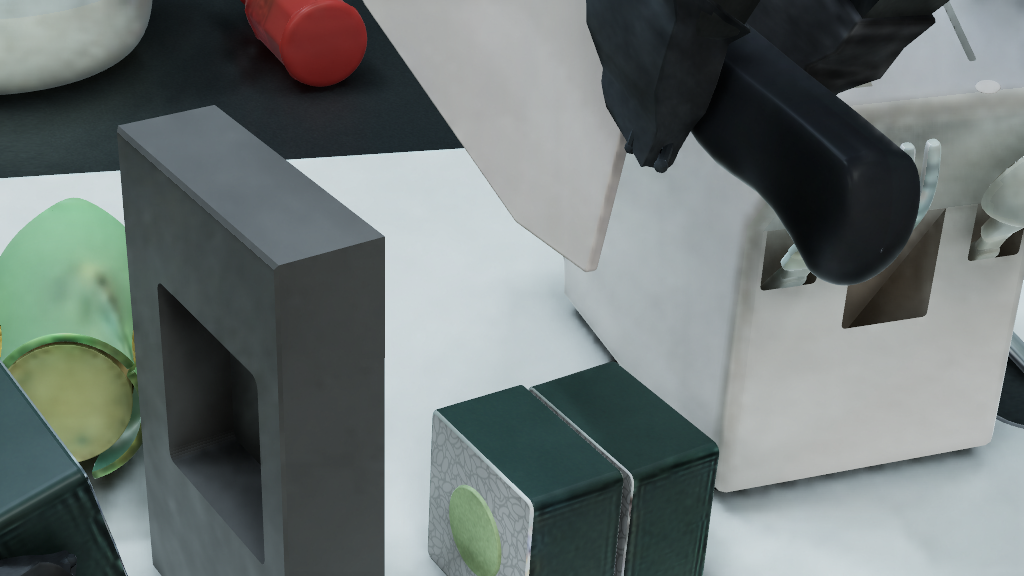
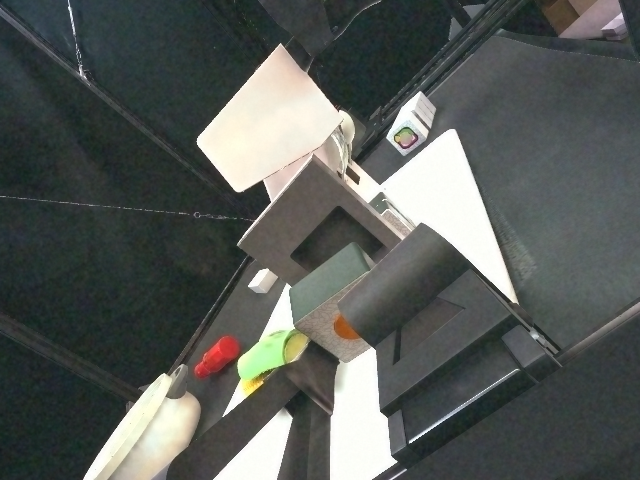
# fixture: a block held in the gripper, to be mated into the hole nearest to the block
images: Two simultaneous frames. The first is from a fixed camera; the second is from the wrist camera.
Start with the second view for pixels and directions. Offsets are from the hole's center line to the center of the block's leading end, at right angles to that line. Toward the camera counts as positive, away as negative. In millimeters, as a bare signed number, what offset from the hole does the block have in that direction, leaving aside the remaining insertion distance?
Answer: -5

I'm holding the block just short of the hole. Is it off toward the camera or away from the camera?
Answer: It's off away from the camera.

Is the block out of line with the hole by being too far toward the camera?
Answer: No

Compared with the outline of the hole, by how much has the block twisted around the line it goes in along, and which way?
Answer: Clockwise, 9.5°.

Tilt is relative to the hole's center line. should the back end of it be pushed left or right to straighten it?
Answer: left

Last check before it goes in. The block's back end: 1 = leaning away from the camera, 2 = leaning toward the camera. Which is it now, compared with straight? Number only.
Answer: 1

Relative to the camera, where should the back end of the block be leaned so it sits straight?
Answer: Toward the camera

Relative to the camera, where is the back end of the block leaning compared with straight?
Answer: Away from the camera
